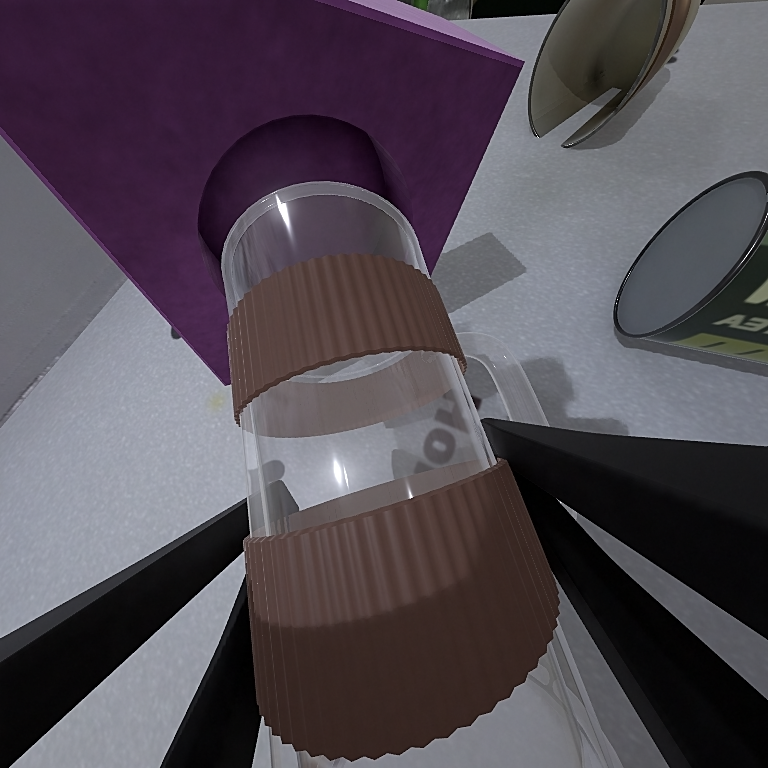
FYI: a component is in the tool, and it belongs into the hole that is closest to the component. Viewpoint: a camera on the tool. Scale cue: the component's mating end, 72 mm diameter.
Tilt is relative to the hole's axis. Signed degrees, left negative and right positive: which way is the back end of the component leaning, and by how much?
-11°
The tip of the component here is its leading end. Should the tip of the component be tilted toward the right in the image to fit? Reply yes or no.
no
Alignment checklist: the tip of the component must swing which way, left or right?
left
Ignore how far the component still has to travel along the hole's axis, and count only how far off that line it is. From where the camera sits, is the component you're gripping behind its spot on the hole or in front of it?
Behind
